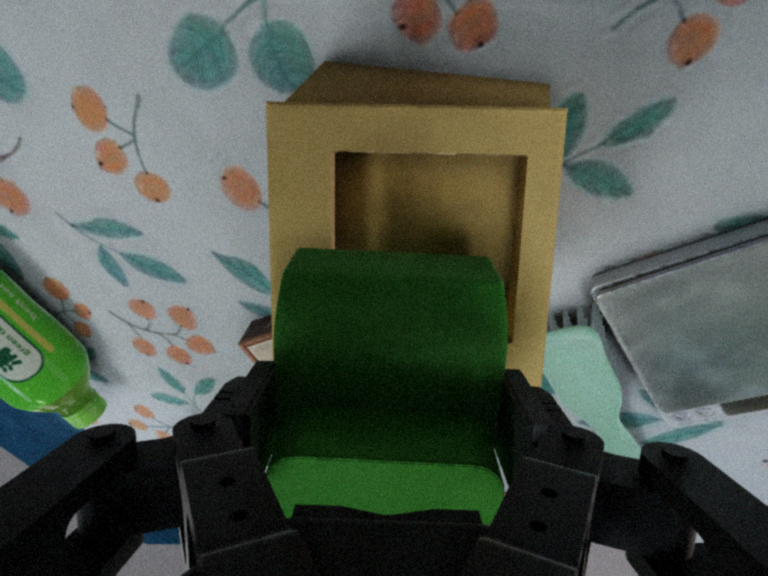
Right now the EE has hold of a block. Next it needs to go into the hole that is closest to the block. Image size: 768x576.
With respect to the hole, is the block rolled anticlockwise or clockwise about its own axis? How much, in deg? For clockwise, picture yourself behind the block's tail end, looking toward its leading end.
Clockwise, 1°
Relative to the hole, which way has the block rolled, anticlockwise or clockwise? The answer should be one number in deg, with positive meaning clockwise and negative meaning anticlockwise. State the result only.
1
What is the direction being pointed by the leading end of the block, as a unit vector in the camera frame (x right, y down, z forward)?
[0.02, -0.34, 0.94]
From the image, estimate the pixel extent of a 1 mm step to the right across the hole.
2.9
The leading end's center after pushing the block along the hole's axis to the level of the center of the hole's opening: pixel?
[389, 330]
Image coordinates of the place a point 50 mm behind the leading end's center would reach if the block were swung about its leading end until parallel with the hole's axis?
[388, 403]
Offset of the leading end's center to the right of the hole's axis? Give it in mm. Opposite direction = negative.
-12.7
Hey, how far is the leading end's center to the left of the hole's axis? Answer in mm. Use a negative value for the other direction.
12.7
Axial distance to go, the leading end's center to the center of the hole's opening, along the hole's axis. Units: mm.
Unclear from nearly end-on: probably 0 to 18 mm. A look from the side would help.
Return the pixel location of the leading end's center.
[389, 339]
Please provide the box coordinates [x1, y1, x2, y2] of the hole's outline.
[331, 150, 527, 343]
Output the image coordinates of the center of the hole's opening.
[425, 251]
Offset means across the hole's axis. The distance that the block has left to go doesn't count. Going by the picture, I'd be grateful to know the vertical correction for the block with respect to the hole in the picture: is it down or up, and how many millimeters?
Up, 29.0 mm
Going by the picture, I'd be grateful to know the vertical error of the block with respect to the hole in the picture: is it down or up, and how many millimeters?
Down, 29.0 mm
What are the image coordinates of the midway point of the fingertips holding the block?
[387, 397]
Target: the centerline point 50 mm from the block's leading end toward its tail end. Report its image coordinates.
[386, 425]
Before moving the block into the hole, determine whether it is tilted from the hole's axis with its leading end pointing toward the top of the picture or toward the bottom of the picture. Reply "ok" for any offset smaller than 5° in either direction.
Up
